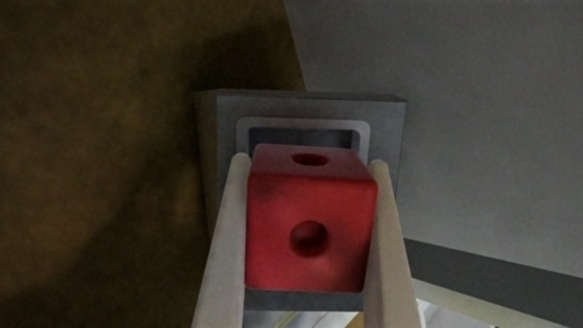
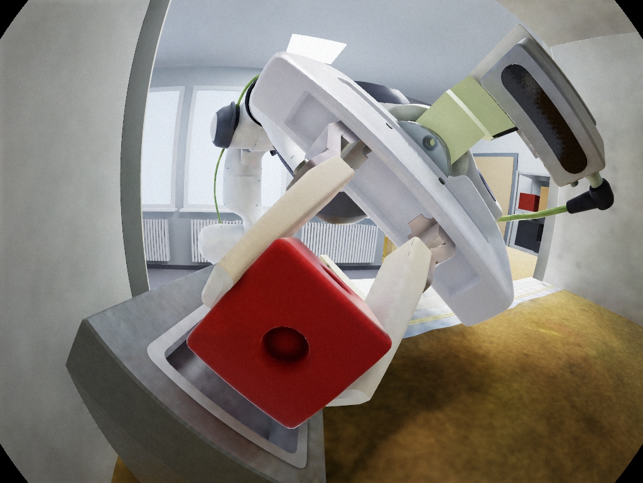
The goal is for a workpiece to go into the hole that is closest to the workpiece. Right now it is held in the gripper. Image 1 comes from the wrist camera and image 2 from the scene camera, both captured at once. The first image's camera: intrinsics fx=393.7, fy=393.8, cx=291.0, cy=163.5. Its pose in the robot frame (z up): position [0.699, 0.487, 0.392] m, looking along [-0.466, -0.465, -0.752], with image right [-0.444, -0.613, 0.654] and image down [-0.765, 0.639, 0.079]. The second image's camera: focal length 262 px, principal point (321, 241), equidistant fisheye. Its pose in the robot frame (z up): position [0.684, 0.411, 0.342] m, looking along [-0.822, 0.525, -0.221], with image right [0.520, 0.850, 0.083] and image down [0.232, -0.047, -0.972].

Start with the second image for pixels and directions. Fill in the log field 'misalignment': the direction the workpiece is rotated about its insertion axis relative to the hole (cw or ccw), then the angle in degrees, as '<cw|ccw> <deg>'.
cw 1.7
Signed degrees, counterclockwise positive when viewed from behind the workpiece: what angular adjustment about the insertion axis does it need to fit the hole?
+1.7
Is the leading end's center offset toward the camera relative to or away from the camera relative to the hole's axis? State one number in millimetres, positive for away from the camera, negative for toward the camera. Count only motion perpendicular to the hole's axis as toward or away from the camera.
3
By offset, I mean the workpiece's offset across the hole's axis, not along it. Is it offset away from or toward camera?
Away
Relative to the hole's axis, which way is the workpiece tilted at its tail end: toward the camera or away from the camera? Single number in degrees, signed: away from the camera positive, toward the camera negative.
1.2
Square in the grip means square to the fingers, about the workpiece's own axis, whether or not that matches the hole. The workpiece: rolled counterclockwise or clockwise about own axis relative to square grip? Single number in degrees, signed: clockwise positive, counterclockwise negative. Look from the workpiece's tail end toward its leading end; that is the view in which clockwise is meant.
0.8
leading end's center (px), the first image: (302, 192)
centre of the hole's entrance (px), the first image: (301, 182)
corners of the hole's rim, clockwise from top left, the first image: (245, 126), (361, 129), (351, 234), (245, 232)
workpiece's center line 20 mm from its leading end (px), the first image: (305, 216)
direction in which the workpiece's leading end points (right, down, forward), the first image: [-0.03, -0.30, 0.95]
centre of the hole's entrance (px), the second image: (248, 370)
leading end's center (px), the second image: (251, 362)
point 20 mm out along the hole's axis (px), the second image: (295, 325)
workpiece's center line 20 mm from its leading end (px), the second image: (298, 317)
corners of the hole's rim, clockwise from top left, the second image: (160, 354), (219, 304), (302, 375), (296, 457)
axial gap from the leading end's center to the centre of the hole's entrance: 1 mm
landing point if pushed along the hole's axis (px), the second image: (249, 364)
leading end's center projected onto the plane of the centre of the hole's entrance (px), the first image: (302, 191)
